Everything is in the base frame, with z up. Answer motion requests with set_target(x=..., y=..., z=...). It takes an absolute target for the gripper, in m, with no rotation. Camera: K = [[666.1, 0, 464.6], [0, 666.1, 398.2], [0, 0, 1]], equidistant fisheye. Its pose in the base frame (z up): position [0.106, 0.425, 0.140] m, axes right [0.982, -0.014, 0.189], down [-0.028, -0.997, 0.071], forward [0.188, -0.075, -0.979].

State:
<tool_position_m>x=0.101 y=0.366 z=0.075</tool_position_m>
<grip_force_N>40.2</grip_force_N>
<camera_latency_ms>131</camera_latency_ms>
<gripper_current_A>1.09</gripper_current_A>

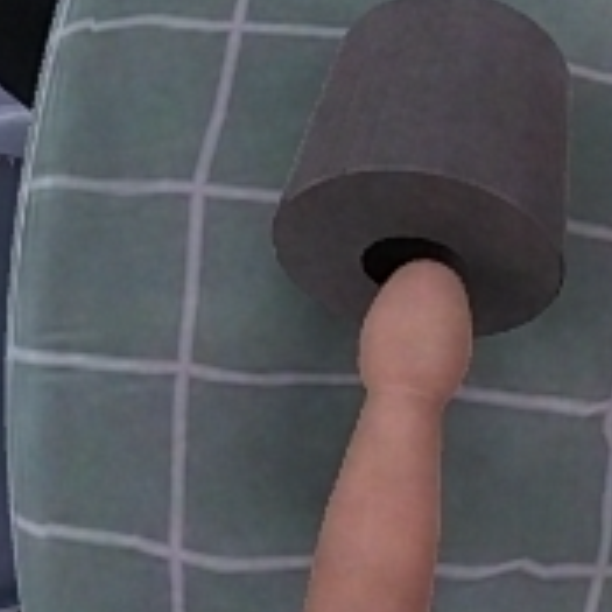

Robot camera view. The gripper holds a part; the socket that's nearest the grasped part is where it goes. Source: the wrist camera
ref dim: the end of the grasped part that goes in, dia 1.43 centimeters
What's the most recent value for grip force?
40.2 N
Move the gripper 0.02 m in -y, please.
set_target(x=0.101, y=0.346, z=0.075)
